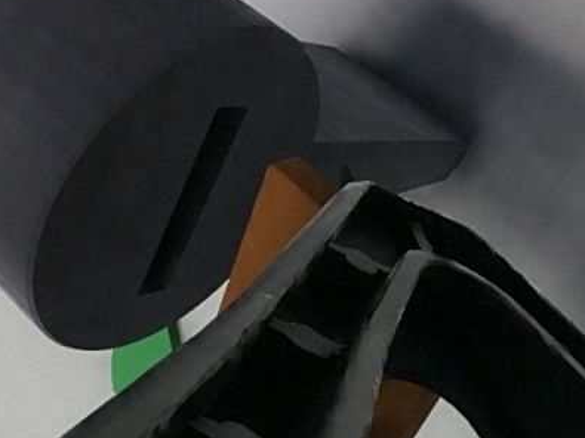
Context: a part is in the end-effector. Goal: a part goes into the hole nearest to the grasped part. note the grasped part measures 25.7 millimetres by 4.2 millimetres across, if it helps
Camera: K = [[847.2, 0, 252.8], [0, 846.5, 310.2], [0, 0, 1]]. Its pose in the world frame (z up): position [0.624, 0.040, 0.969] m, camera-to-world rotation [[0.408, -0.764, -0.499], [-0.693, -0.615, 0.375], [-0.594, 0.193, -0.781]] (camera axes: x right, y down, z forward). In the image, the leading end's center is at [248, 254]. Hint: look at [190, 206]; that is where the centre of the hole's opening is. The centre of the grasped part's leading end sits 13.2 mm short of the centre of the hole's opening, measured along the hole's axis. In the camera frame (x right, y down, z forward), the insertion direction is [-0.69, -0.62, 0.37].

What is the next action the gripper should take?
Tilt the part's back end 3° toward the top of the picture and 4° further from the camera, pivoting on its leading end. Twist it 12° clockwise, as seen from its back end. Shift the part 6.7 mm further from the camera. Then slide it straight in.
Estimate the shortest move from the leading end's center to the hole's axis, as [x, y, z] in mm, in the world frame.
[-3.4, 0.0, -5.8]
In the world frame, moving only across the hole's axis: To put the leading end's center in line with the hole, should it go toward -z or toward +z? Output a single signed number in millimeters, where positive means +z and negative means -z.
-5.8
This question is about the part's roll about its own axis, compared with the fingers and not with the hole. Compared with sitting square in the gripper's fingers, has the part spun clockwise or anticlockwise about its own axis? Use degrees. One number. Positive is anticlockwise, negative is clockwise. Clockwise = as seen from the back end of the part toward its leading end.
11
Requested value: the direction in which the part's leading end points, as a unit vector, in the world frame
[0.02, 1.00, -0.08]
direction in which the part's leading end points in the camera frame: [-0.64, -0.64, 0.43]
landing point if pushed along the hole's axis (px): [168, 186]
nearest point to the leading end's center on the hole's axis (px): [266, 271]
